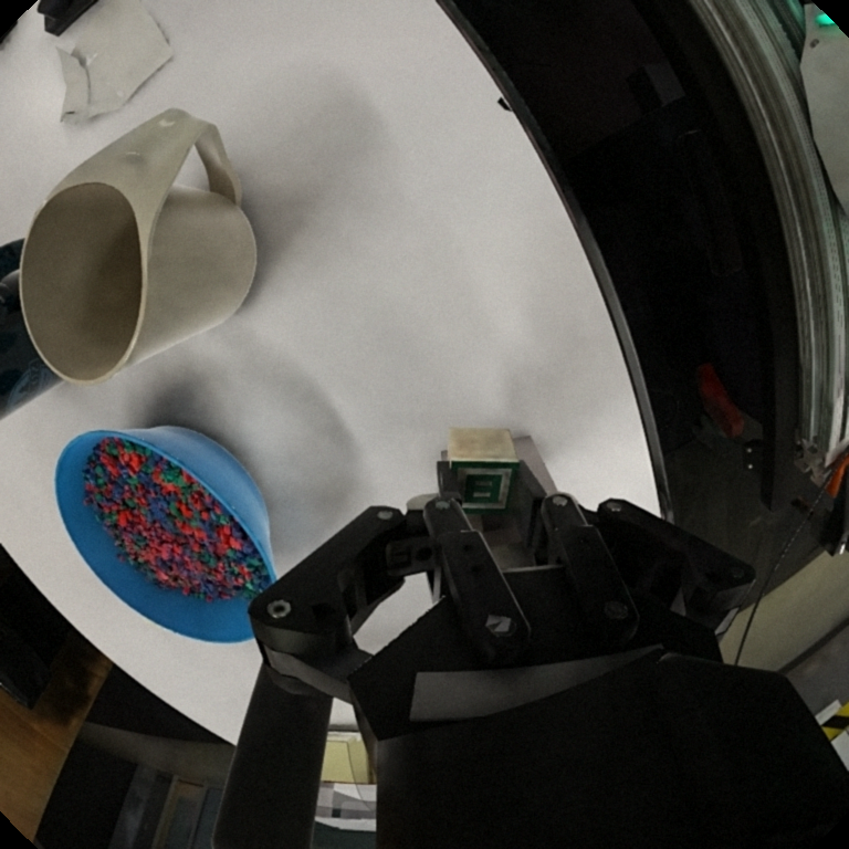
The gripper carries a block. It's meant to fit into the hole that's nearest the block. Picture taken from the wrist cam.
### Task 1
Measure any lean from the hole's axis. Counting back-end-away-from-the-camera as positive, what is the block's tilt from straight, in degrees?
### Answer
-4.2 degrees
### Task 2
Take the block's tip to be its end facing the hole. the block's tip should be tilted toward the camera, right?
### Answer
yes
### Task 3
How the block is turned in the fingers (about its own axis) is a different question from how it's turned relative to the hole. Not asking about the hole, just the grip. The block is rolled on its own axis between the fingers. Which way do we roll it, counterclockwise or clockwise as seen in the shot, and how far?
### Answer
Counterclockwise, 2.8°
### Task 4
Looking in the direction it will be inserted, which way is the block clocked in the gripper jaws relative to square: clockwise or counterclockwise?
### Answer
Clockwise
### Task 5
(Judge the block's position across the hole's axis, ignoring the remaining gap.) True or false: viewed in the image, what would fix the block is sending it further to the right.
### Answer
True
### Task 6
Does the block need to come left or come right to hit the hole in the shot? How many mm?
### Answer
Right, 15.9 mm
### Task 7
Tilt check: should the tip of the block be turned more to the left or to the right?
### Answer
right
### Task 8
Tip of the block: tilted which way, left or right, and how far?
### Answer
12.5° to the left
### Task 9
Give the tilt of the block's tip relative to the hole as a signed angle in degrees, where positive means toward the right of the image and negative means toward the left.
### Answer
-12.5°
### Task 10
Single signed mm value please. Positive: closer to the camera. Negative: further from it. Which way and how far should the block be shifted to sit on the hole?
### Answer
14.8
